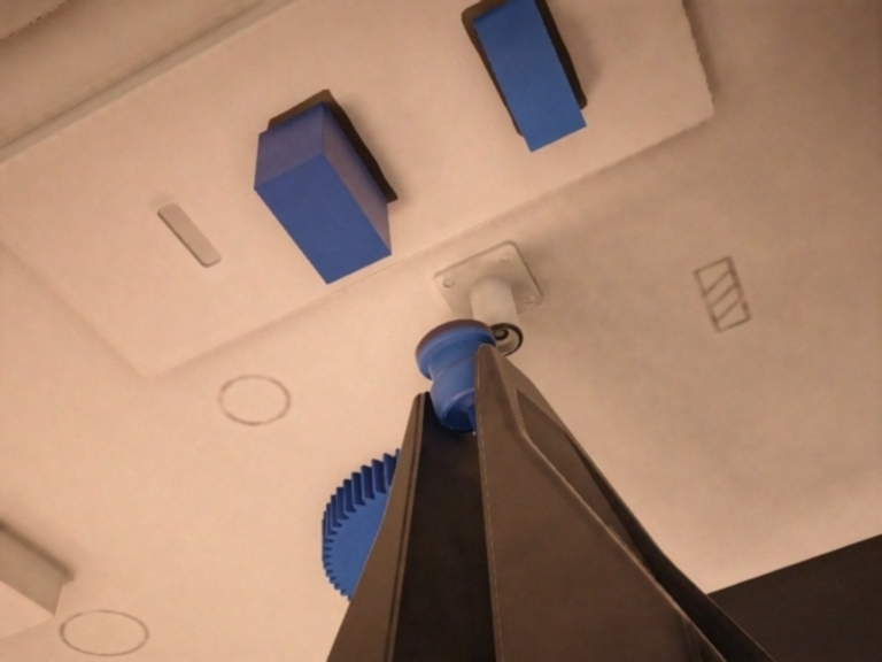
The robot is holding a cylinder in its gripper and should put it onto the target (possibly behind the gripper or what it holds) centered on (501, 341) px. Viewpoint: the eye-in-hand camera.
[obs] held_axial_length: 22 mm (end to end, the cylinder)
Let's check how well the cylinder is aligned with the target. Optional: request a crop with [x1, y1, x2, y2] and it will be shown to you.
[330, 200, 590, 460]
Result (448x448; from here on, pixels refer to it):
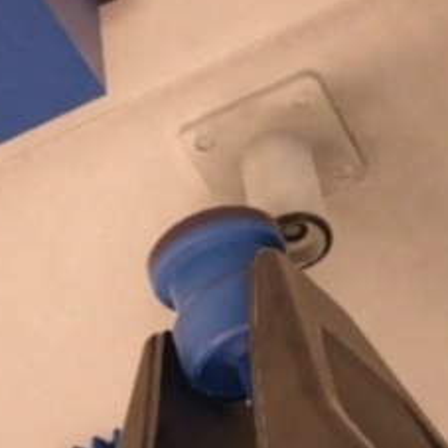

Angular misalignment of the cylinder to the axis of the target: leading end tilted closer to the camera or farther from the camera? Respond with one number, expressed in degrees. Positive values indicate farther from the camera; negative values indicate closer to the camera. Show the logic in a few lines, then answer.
If it were straight, the cylinder would be seen about 43° from end-on
It's seen about 54° from end-on
Its tail end leans 54 - 43 = 11° farther from the camera, so its leading end points closer to the camera
Final answer: -11

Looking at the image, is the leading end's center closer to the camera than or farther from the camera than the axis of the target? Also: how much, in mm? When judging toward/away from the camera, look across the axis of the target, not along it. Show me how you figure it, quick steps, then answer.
Leading end at (212, 248), target at (295, 244)
Gap along the axis ≈ 4.3 mm
Pushed straight on, it lands at (208, 221)
Its miss has a component of 39.7 px closer to the camera
Scale that way ≈ 6.87 px/mm
Offset = 39.7 / 6.87 = 5.8 mm
Final answer: closer, 5.8 mm

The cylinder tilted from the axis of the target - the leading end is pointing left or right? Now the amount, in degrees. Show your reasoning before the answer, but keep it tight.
Leading end at (212, 248)
10 mm back along its center line: (240, 324)
If it were straight, that would be at (224, 315)
The difference has a component of 13.6 px right
At about 9.94 px/mm, that's 13.6 / 9.94 = 1.4 mm
Its tail end leans asin(1.4 / 10) = 8° that way, so its leading end points left
Final answer: left, 8°
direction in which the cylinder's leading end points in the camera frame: [-0.27, -0.75, 0.60]
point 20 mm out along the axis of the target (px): (326, 378)
